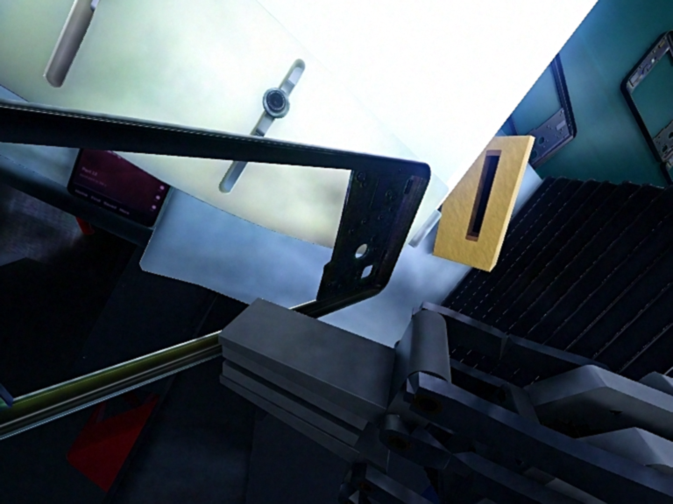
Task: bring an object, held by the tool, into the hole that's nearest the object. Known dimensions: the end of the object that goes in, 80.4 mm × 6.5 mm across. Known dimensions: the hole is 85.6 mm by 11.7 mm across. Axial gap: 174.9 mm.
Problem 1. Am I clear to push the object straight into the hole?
Not yet. Swing the object's back end 8° right and 4° toward the bottom of the picture, pivoting on its leading end. Turn it 13° counterclockwise, as seen from its back end. Move the object 4.0 mm left and 3.0 mm toward the top of the picture. Then push it straight in.
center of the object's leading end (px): (402, 235)
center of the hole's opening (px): (481, 198)
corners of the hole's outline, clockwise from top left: (486, 155), (499, 155), (477, 237), (466, 235)
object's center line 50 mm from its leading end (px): (333, 247)
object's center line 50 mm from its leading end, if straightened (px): (343, 259)
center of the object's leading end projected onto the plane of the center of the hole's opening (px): (485, 201)
